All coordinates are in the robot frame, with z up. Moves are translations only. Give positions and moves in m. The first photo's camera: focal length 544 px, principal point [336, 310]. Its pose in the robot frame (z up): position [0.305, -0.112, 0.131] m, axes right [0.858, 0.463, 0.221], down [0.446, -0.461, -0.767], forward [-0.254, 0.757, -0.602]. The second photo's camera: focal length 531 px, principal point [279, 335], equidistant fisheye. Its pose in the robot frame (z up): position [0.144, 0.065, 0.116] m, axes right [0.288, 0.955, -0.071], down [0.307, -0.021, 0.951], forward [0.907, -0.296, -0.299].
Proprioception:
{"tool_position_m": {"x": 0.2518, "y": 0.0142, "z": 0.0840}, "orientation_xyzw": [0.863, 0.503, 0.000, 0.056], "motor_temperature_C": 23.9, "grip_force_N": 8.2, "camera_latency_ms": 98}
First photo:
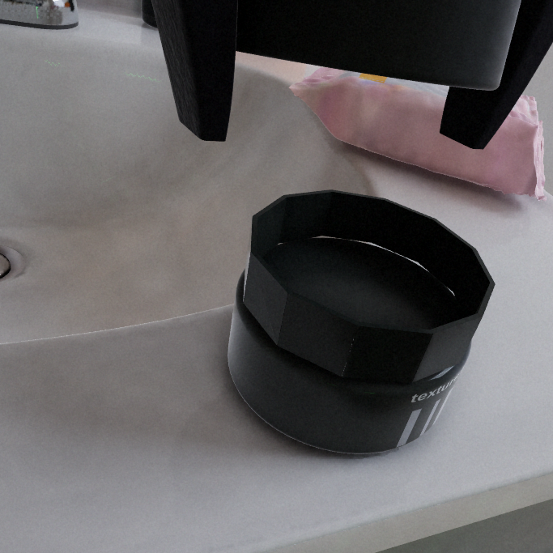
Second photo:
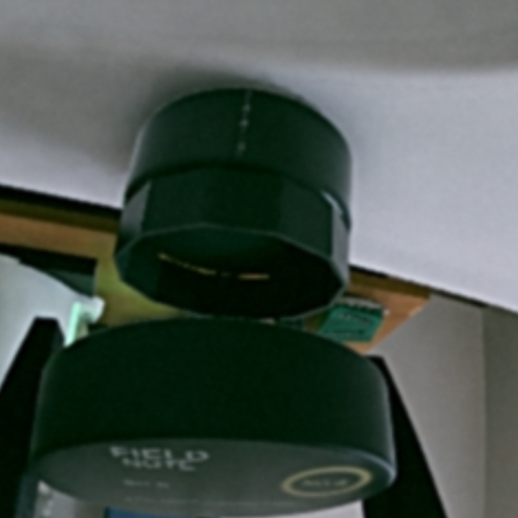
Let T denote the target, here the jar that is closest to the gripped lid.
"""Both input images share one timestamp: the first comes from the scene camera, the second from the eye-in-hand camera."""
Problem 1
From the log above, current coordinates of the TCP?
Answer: {"x": 0.2518, "y": 0.0142, "z": 0.0840}
